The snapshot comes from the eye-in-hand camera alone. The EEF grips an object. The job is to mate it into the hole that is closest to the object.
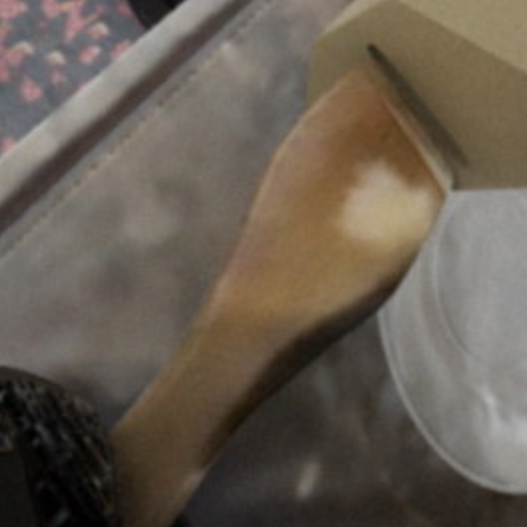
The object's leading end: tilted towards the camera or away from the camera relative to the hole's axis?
Away
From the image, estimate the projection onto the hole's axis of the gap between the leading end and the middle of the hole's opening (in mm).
6.9 mm
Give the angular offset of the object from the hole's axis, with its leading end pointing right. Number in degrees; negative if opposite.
-1
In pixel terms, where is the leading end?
(411, 117)
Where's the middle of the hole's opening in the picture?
(419, 108)
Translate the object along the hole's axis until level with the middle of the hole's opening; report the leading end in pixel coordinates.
(420, 105)
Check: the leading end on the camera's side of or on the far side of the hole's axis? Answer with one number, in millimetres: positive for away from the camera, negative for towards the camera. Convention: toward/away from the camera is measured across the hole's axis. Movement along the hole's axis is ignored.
-1.8
